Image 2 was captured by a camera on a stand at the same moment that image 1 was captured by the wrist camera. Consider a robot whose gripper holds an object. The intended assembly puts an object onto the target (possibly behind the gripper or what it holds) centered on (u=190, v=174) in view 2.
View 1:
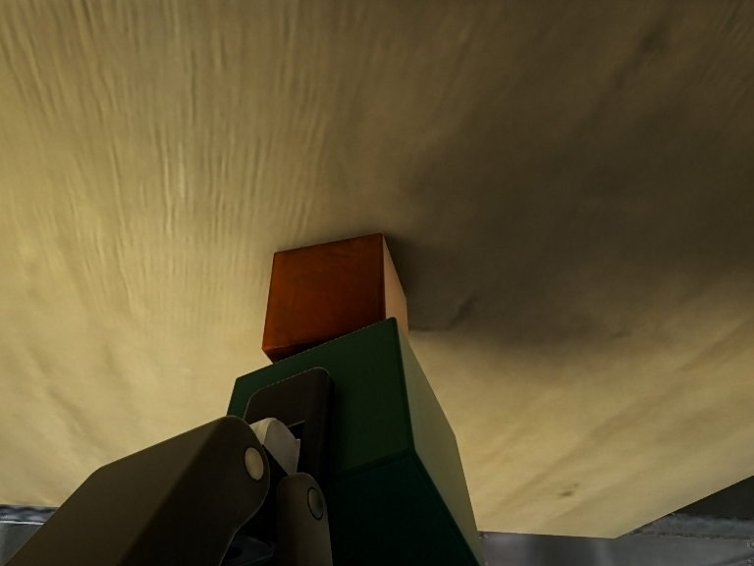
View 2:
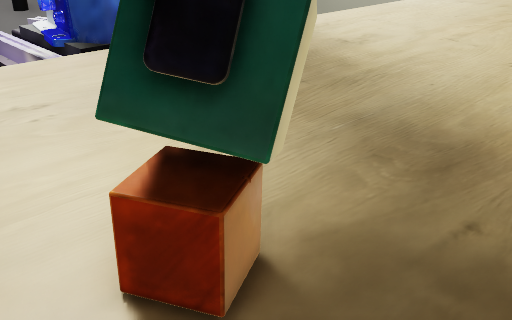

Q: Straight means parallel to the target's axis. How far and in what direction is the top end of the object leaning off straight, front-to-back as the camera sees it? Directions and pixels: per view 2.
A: 17° away from the camera
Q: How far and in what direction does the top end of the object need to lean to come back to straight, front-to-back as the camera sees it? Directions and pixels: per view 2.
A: 17° toward the camera
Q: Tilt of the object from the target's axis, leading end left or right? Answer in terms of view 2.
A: left
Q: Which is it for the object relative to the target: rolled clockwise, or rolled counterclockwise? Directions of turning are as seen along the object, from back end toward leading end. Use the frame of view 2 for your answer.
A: counterclockwise
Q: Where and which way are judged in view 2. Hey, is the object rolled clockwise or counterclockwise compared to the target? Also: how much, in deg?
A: 9° counterclockwise
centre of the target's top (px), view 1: (341, 372)
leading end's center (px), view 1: (350, 407)
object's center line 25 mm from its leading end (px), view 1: (350, 472)
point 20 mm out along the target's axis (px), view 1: (339, 431)
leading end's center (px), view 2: (200, 137)
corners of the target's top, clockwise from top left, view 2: (105, 192), (165, 143), (264, 159), (222, 214)
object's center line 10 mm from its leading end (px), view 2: (207, 107)
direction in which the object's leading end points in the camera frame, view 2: [-0.24, 0.96, 0.12]
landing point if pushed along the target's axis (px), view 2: (201, 174)
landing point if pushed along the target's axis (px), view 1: (350, 368)
